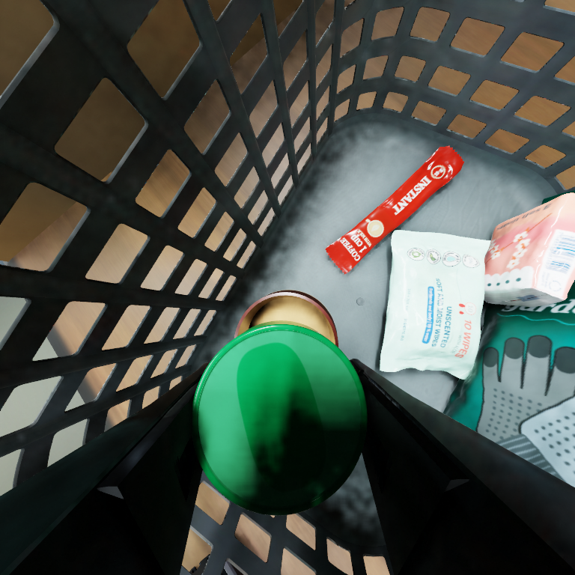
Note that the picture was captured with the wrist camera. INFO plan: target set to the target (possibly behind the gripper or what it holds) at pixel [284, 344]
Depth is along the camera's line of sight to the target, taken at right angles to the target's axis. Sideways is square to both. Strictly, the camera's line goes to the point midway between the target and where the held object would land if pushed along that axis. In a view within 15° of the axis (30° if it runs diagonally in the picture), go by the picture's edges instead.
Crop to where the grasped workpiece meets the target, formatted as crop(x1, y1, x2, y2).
crop(140, 210, 440, 510)
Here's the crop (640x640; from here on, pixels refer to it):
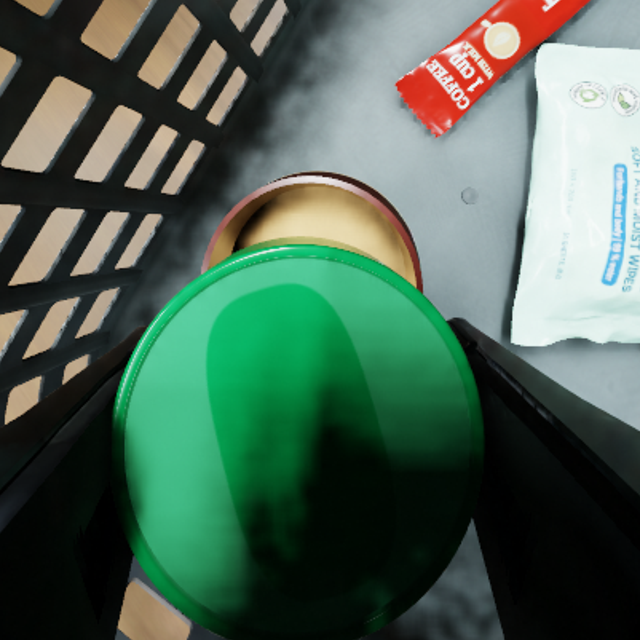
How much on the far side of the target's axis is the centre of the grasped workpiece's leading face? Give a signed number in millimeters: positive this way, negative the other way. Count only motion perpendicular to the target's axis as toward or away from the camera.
18
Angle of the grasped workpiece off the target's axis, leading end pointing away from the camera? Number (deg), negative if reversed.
3.3
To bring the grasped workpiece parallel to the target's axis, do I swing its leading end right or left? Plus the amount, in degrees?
Right, 6.3°
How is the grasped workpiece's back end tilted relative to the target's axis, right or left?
Right
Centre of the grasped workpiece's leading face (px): [300, 385]
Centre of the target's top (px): [308, 288]
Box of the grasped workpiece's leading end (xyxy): [150, 236, 445, 550]
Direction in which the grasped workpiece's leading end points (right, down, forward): [-0.03, 0.13, 0.99]
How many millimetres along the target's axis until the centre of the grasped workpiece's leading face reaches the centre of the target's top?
Hard to tell when looking along the axis: probably 7 to 18 mm. A look from the side would settle it.
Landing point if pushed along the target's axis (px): [305, 366]
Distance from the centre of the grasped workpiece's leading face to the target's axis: 19 mm
